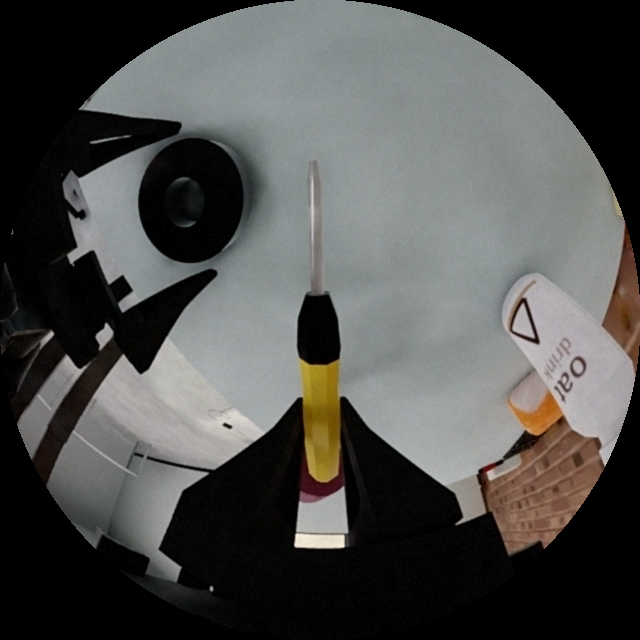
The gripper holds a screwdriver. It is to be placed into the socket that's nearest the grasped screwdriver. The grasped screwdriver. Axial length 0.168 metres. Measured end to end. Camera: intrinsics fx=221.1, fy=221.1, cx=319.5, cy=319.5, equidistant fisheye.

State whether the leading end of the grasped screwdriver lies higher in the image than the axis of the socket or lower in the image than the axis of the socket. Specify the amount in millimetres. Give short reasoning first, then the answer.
Leading end at (324, 474), socket at (318, 465)
Gap along the axis ≈ 17.7 mm
Pushed straight in, it lands at (318, 480)
Its miss has a component of 14.4 px toward the bottom of the picture
Scale that way ≈ 1.2 px/mm
Offset = 14.4 / 1.2 = 12.0 mm
=> lower, 12.0 mm
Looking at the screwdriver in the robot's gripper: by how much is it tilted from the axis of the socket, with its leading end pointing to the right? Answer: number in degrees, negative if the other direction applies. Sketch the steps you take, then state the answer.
Leading end at (324, 474)
50 mm back along its center line: (322, 430)
If it were straight, that would be at (350, 450)
The difference has a component of 25.1 px to the left
At about 1.93 px/mm, that's 25.1 / 1.93 = 13.0 mm
Its rear end leans asin(13.0 / 50) = 15° that way, so its leading end points to the right
=> 15
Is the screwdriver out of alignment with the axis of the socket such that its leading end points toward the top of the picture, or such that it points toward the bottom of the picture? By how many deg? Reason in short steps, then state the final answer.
Leading end at (324, 474)
50 mm back along its center line: (322, 430)
If it were straight, that would be at (350, 450)
The difference has a component of 20.9 px toward the top of the picture
At about 1.76 px/mm, that's 20.9 / 1.76 = 11.9 mm
Its rear end leans asin(11.9 / 50) = 14° that way, so its leading end points toward the bottom of the picture
=> down, 14 deg
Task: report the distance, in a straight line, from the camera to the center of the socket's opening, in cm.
17.9 cm
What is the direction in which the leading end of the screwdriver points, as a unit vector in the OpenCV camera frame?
[0.03, 0.93, 0.37]
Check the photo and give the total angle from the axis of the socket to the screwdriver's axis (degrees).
21 deg
